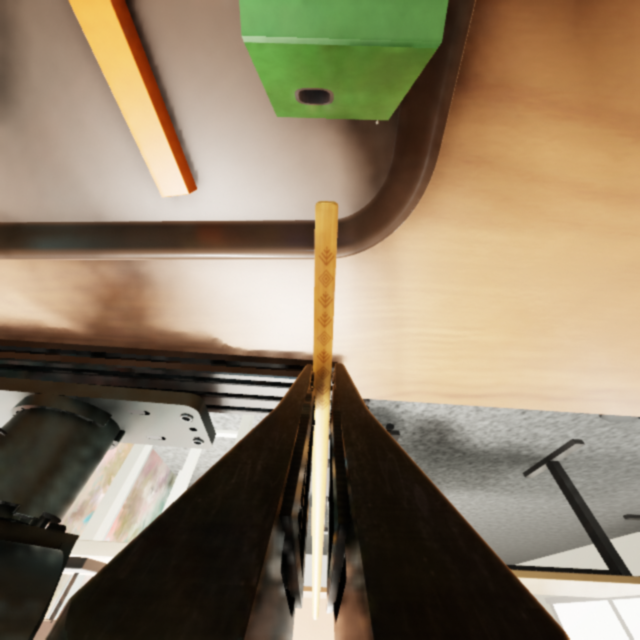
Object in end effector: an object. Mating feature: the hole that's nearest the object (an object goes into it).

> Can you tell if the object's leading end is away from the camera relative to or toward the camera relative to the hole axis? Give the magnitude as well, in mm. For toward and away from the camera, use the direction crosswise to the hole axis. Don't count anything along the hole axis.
Away, 4.1 mm
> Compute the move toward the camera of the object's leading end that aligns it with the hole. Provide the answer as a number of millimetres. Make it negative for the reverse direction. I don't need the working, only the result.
4.1
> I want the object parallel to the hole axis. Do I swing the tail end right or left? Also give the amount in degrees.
0°
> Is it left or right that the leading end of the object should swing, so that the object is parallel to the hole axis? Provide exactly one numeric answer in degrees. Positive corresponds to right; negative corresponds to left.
0
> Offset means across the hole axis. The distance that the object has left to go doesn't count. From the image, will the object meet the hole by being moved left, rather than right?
Yes
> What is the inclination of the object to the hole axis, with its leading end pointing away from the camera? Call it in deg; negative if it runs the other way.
1
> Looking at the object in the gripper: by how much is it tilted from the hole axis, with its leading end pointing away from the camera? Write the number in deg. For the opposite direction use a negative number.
1
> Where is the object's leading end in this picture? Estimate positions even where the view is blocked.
[326, 201]
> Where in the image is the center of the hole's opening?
[314, 97]
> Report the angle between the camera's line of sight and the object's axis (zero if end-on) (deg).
86°
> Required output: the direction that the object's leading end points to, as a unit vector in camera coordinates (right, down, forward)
[0.02, -0.93, -0.36]
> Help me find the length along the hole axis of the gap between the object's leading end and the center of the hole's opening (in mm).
23.1 mm
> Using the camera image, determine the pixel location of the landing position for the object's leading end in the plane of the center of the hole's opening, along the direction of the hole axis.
[330, 104]
